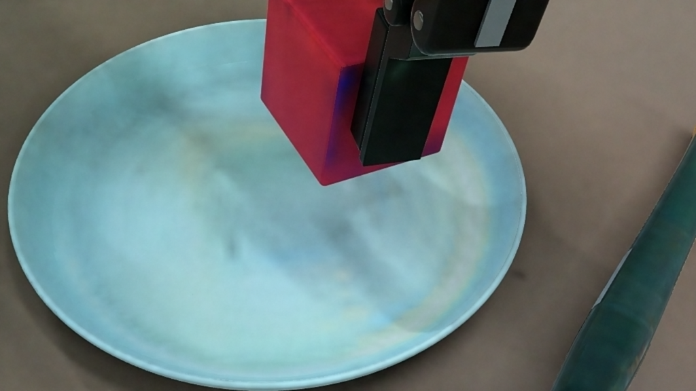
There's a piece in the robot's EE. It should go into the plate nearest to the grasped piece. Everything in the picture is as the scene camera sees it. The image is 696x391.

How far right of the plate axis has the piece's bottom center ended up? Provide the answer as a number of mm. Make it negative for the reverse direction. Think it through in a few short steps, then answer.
Bottom at (349, 126), plate at (273, 163)
Gap along the axis ≈ 11.0 mm
Pushed straight in, it lands at (347, 148)
Its miss has a component of 73.5 px right
Scale that way ≈ 2.73 px/mm
Offset = 73.5 / 2.73 = 26.9 mm
Final answer: 26.9
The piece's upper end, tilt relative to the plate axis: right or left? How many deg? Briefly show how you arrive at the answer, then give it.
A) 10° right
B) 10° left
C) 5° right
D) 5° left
Bottom at (349, 126)
50 mm back along its center line: (371, 8)
If it were straight, that would be at (356, 7)
The difference has a component of 14.4 px right
At about 3.15 px/mm, that's 14.4 / 3.15 = 4.6 mm
Its upper end leans asin(4.6 / 50) = 5° that way, so its bottom points left
Final answer: C
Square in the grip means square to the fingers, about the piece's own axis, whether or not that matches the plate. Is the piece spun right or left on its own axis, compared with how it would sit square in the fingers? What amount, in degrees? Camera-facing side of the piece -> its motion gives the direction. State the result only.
13° right
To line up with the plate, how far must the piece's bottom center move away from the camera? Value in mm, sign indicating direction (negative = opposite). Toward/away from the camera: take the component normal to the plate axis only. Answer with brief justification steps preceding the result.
Bottom at (349, 126), plate at (273, 163)
Gap along the axis ≈ 11.0 mm
Pushed straight in, it lands at (347, 148)
Its miss has a component of 16.4 px farther from the camera
Scale that way ≈ 1.88 px/mm
Offset = 16.4 / 1.88 = 8.7 mm
Final answer: -8.7
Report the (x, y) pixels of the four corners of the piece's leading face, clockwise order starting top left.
(258, 99), (372, 72), (441, 153), (321, 189)
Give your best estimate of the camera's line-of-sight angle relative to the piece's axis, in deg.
50
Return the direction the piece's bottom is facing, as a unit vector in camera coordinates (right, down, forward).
[-0.14, 0.69, 0.71]
